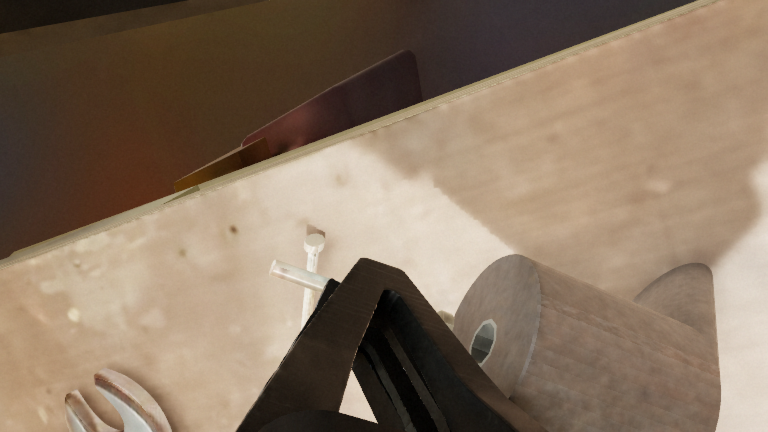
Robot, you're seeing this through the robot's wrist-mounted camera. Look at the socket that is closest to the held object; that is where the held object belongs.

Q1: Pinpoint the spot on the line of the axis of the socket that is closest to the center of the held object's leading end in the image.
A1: [438, 326]
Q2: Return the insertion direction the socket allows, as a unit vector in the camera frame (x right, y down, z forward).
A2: [0.89, 0.37, 0.25]
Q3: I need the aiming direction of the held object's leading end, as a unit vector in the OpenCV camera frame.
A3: [0.91, 0.35, 0.25]
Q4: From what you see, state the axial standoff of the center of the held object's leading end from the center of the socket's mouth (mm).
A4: 11 mm
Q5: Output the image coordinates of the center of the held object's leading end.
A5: [447, 328]
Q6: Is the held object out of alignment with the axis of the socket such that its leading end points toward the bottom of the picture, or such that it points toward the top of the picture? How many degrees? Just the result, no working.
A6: Up, 2°
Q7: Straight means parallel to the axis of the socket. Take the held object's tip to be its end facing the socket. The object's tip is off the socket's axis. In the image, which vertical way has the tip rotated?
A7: Up
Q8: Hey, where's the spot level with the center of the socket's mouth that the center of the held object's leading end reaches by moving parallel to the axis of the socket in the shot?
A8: [493, 345]
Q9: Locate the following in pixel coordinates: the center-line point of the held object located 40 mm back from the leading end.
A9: [273, 267]
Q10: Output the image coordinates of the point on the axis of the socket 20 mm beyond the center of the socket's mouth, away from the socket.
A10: [404, 313]
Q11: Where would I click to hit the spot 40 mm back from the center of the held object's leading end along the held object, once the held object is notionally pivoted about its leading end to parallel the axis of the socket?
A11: [275, 262]
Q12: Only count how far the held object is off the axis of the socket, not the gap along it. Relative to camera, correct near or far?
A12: Far
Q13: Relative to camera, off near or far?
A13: Near
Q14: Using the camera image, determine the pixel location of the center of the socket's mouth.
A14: [482, 343]
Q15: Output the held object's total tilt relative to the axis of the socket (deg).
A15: 2°
